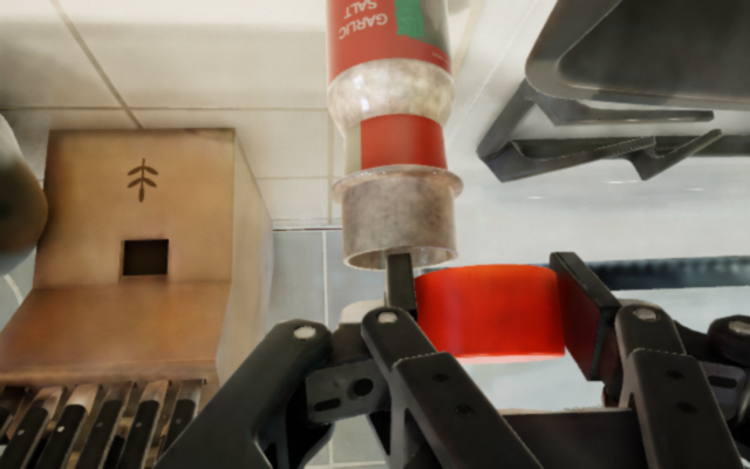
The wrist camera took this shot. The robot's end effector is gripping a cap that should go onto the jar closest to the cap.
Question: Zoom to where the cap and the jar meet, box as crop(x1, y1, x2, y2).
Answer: crop(260, 9, 720, 469)
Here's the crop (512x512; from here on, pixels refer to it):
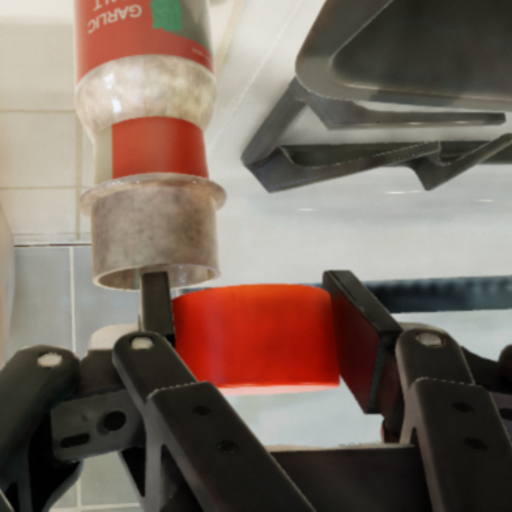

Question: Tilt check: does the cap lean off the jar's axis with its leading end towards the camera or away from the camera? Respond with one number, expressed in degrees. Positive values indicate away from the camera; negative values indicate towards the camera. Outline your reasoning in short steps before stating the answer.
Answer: If it were straight, the cap would be seen about 81° from end-on
It's seen about 79° from end-on
Its rear end leans 81 - 79 = 2° towards the camera, so its leading end points away from the camera
Answer: 2

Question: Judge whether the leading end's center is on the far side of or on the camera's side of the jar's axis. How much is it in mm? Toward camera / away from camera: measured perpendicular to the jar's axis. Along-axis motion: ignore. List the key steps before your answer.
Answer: Leading end at (246, 301), jar at (156, 278)
Gap along the axis ≈ 10.1 mm
Pushed straight on, it lands at (243, 264)
Its miss has a component of 8.4 px towards the camera
Scale that way ≈ 0.74 px/mm
Offset = 8.4 / 0.74 = 11.4 mm
Answer: 11.4 mm to the camera's side

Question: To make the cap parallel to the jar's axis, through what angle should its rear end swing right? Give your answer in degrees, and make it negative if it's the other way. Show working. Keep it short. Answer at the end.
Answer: Leading end at (246, 301)
20 mm back along its center line: (252, 377)
If it were straight, that would be at (253, 377)
The difference has a component of 1.3 px left
At about 3.93 px/mm, that's 1.3 / 3.93 = 0.3 mm
Its rear end leans asin(0.3 / 20) = 1° that way, so its leading end points right
Answer: 1

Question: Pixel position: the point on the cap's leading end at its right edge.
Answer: (328, 296)

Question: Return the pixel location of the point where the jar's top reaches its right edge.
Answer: (222, 274)

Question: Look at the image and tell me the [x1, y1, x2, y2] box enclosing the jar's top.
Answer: [92, 263, 221, 290]

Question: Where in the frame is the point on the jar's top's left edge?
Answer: (93, 283)

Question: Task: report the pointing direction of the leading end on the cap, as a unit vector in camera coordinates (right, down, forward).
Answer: [-0.03, -0.96, 0.27]

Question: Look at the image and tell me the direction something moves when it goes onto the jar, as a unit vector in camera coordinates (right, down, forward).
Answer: [-0.05, -0.97, 0.25]

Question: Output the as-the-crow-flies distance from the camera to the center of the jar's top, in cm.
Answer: 18.1 cm
